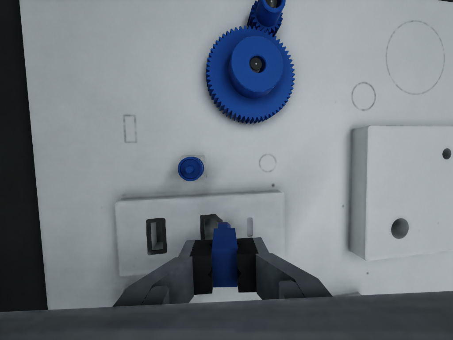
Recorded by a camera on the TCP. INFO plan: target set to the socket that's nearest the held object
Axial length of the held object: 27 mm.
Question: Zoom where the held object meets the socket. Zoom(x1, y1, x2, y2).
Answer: zoom(180, 210, 280, 310)
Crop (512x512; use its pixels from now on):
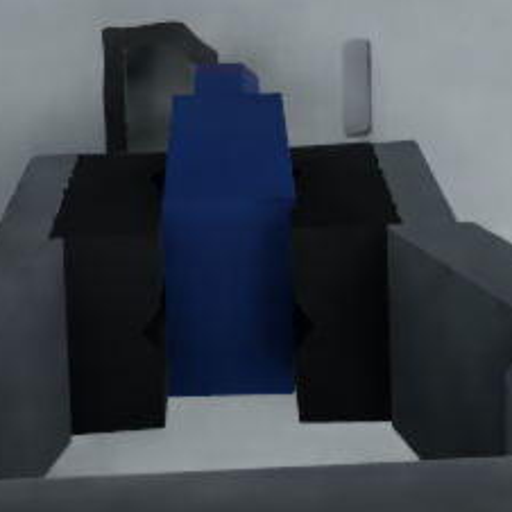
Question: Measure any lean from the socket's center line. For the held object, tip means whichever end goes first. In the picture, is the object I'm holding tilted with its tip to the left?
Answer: No
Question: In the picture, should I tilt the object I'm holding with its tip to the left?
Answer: Yes
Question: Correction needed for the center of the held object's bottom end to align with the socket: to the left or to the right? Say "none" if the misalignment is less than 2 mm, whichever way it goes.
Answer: left
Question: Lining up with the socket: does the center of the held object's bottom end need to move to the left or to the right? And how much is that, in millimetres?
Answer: left, 8.2 mm
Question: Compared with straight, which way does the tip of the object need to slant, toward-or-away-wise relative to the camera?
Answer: Away from the camera
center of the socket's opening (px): (161, 109)
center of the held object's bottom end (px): (227, 123)
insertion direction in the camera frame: [-0.13, -0.05, 0.99]
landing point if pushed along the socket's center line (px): (219, 92)
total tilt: 10.0 degrees
